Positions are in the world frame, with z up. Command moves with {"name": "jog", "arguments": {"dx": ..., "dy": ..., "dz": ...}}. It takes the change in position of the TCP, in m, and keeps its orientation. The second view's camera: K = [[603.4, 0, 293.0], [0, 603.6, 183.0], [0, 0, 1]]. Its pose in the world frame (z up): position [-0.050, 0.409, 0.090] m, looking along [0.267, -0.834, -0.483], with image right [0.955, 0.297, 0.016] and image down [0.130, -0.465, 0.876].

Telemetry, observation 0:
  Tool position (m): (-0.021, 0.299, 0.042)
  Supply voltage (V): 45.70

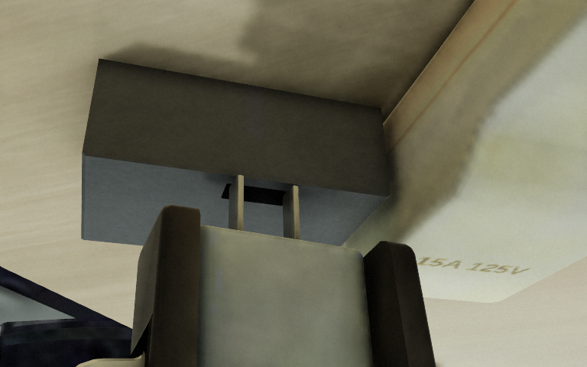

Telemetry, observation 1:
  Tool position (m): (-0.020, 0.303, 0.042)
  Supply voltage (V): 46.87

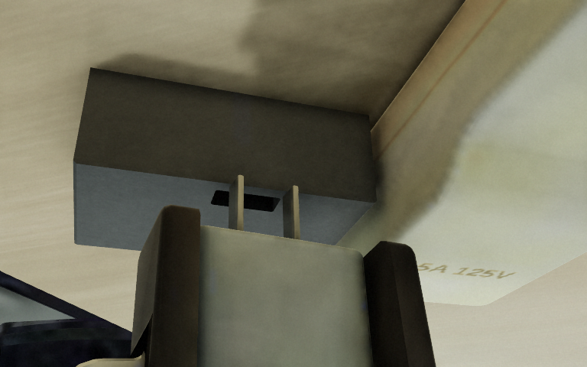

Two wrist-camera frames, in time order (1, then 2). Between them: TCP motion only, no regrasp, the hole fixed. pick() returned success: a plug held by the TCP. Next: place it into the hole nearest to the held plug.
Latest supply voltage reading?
46.87 V
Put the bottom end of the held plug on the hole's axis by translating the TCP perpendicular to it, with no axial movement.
{"name": "jog", "arguments": {"dx": -0.002, "dy": -0.010, "dz": 0.000}}
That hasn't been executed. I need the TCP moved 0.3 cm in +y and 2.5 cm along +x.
{"name": "jog", "arguments": {"dx": 0.025, "dy": 0.003, "dz": 0.000}}
